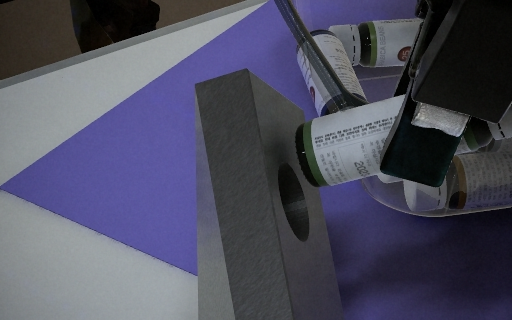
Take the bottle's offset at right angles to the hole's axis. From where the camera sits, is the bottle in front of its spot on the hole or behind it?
behind
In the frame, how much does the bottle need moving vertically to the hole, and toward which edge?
14.0 mm, toward the bottom edge
